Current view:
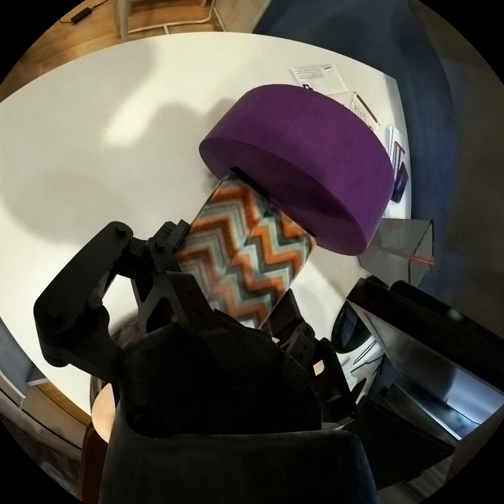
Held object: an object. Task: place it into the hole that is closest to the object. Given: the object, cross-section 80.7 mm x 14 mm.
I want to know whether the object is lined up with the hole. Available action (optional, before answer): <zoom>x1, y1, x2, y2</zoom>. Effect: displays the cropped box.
<zoom>140, 90, 380, 330</zoom>
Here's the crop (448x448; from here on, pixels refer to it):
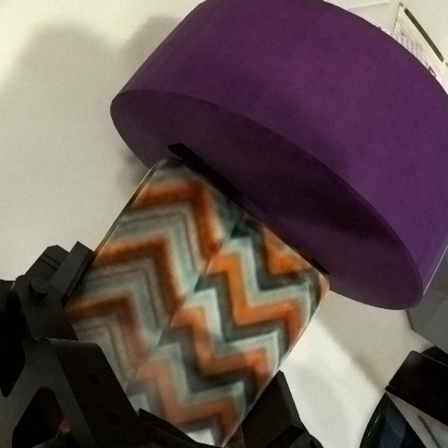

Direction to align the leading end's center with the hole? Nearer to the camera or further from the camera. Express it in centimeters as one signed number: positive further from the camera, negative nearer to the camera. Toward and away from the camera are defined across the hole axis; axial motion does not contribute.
0.2

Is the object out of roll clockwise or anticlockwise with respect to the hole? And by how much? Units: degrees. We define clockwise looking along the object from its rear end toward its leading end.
anticlockwise, 11°
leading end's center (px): (254, 219)
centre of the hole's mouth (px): (257, 214)
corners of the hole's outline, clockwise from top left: (165, 146), (181, 142), (332, 275), (309, 268)
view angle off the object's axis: 76°
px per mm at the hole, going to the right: 2.7
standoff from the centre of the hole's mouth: 0.3 cm
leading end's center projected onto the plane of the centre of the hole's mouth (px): (257, 213)
